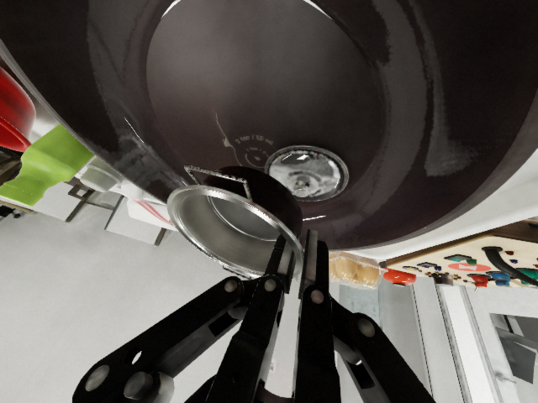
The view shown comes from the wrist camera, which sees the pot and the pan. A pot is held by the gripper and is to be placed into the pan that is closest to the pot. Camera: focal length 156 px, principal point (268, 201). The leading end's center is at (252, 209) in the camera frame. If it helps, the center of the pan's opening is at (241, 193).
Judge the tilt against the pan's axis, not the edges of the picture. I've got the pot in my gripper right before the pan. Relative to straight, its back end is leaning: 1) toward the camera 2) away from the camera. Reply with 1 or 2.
1
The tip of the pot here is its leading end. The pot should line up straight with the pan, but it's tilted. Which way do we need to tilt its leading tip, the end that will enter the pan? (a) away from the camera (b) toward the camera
b
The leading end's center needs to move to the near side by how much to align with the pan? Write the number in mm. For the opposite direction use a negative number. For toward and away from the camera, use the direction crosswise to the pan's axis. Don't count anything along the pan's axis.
-9
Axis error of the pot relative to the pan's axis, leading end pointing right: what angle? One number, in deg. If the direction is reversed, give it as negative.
9.2
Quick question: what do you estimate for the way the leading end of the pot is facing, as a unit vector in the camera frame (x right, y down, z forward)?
[0.33, -0.66, 0.67]
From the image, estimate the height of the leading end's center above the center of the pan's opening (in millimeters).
15 mm
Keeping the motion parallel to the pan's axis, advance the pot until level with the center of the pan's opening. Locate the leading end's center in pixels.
(257, 194)
